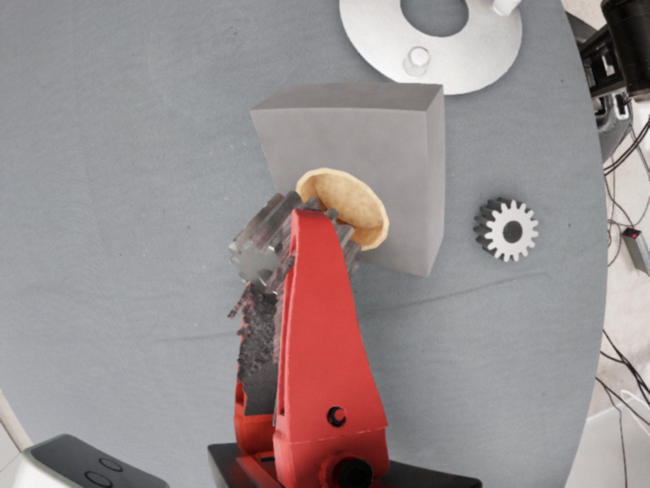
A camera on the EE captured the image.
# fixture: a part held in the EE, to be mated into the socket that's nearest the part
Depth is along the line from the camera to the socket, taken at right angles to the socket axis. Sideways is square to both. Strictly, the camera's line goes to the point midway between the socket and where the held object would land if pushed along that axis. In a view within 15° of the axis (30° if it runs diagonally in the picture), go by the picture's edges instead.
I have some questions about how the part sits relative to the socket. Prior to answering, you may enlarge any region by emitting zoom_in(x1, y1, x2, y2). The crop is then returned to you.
zoom_in(190, 60, 490, 360)
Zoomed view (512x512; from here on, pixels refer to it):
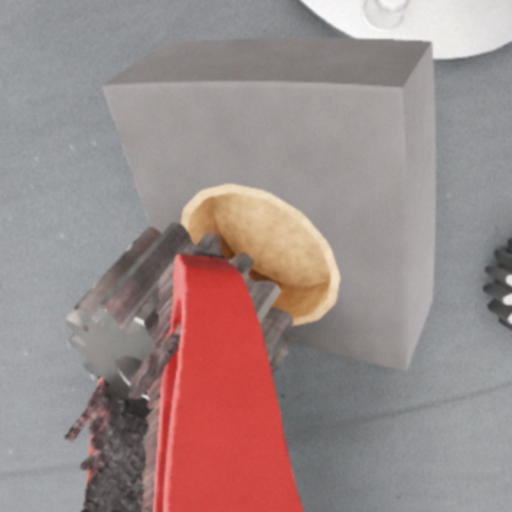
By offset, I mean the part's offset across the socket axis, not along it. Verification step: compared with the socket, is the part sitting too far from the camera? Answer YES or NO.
NO
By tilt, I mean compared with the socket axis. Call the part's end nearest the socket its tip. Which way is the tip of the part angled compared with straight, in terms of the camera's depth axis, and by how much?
Toward the camera, 1.9°
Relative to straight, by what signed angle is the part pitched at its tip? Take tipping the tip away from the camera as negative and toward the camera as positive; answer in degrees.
+1.9°
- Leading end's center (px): (209, 297)
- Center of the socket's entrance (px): (255, 260)
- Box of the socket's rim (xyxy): [187, 193, 330, 318]
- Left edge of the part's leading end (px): (135, 242)
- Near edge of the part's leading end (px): (243, 249)
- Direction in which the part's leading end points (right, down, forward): [0.49, -0.68, 0.54]
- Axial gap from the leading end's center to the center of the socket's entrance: 29.2 mm
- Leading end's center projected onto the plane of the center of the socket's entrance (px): (265, 223)
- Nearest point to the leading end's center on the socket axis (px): (203, 333)
